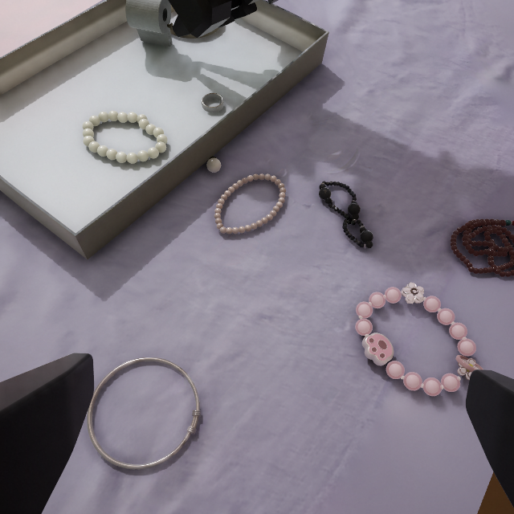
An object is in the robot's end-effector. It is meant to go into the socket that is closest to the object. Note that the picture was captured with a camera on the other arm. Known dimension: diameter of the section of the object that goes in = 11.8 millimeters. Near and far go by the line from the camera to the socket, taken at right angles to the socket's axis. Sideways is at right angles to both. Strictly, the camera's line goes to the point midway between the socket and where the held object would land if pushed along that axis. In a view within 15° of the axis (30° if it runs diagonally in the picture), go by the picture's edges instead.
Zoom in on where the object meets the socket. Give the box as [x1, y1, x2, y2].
[100, 0, 200, 100]
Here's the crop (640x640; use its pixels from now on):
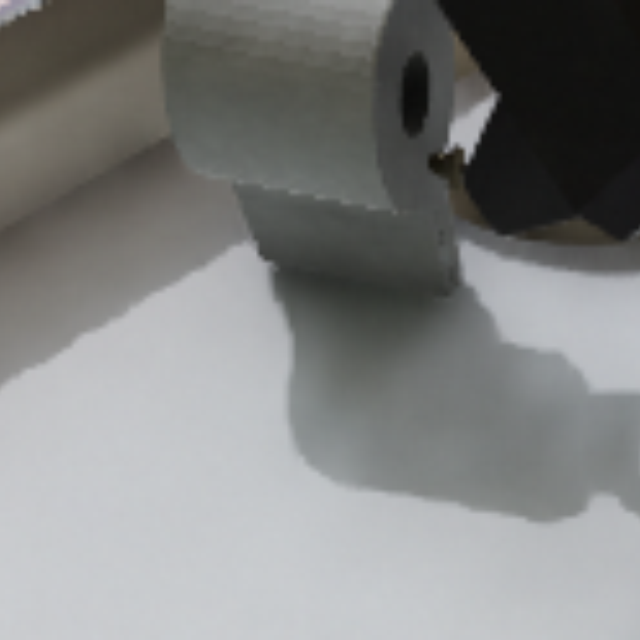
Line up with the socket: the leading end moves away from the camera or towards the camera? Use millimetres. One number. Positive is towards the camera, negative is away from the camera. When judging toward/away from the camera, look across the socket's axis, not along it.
2.5
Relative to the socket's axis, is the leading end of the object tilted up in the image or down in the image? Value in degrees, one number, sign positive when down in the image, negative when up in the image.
-1.9
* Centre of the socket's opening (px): [415, 95]
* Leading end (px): [429, 161]
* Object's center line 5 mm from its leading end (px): [458, 168]
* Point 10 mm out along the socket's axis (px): [474, 106]
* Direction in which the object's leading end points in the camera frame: [-0.97, -0.25, 0.05]
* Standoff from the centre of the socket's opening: 2.3 mm
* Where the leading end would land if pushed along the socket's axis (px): [415, 159]
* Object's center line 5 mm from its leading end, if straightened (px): [458, 167]
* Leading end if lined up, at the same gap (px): [429, 97]
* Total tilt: 3.2°
